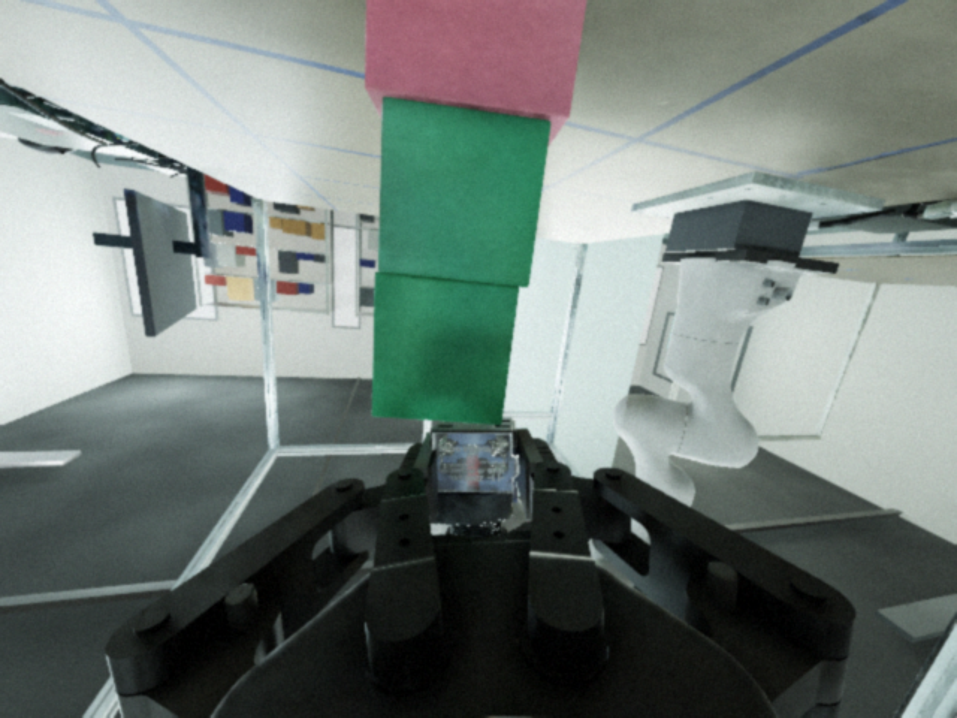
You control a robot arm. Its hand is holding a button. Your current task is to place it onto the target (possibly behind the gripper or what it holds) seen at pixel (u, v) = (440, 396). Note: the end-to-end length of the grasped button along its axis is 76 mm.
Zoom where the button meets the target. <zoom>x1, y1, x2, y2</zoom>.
<zoom>270, 270, 700, 700</zoom>
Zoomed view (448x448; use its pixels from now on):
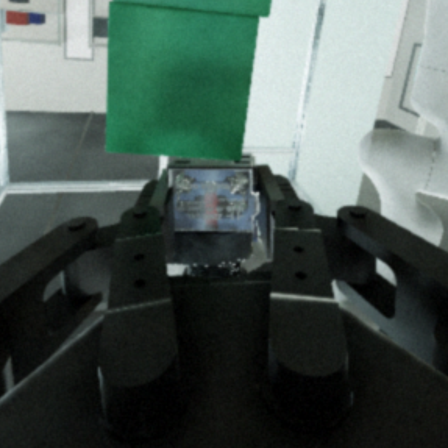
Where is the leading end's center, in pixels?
[213, 159]
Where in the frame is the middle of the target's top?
[177, 131]
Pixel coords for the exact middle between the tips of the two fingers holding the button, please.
[216, 192]
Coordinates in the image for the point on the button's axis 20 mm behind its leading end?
[214, 207]
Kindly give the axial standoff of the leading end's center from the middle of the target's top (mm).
9.2 mm
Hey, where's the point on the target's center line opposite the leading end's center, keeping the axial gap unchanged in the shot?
[176, 152]
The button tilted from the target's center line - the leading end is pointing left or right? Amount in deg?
Left, 7 degrees
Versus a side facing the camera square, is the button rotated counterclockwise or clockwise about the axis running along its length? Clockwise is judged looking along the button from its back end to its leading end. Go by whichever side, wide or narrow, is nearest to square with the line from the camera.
Counterclockwise
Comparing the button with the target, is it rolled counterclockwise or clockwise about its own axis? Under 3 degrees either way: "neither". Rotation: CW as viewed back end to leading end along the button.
Counterclockwise
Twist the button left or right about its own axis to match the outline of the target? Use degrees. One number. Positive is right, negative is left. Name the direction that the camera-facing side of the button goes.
10
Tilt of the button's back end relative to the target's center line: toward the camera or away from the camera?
Toward
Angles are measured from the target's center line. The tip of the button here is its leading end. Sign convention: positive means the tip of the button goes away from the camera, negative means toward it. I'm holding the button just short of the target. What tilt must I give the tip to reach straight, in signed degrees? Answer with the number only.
-14
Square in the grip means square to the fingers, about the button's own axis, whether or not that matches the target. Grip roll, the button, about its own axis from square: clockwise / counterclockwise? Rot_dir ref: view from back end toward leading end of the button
Counterclockwise
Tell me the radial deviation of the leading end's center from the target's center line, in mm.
16.2 mm
